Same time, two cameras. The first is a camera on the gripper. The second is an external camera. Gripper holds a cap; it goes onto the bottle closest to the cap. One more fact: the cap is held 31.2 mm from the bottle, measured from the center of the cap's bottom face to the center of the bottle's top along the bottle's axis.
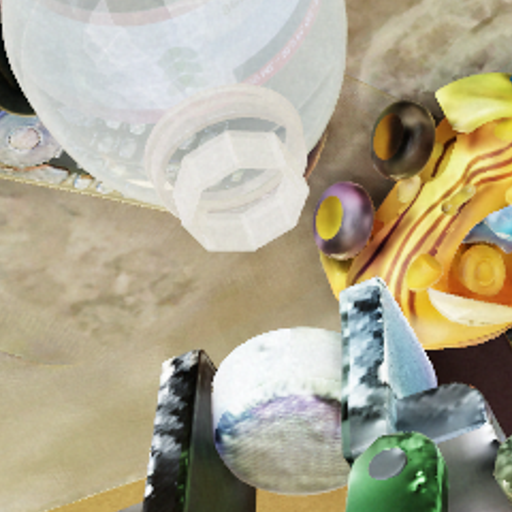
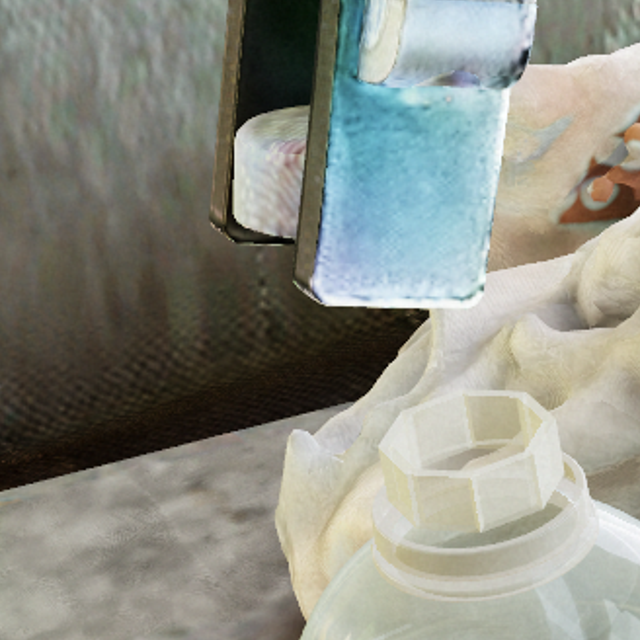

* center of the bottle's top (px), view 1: [246, 207]
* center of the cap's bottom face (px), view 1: [299, 389]
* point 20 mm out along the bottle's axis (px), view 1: [279, 297]
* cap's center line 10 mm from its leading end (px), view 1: [302, 439]
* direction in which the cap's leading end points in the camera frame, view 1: [-0.06, -0.61, 0.79]
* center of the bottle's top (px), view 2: [466, 432]
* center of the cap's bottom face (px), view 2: [347, 214]
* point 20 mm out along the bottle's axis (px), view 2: [440, 288]
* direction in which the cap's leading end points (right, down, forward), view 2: [0.02, 0.96, 0.26]
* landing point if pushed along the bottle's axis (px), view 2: [390, 441]
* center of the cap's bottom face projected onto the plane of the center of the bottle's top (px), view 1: [248, 245]

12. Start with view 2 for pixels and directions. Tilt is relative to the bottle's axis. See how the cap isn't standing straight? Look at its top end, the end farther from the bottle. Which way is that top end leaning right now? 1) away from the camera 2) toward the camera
1

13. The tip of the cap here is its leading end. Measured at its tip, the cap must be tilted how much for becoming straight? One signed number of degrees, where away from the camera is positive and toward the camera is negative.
+13°

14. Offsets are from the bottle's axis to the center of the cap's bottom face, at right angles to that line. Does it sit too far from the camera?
Yes.

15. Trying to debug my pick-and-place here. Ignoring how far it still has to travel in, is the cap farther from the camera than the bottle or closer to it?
Farther

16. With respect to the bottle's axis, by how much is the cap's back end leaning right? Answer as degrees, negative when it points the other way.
9

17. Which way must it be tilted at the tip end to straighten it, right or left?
right
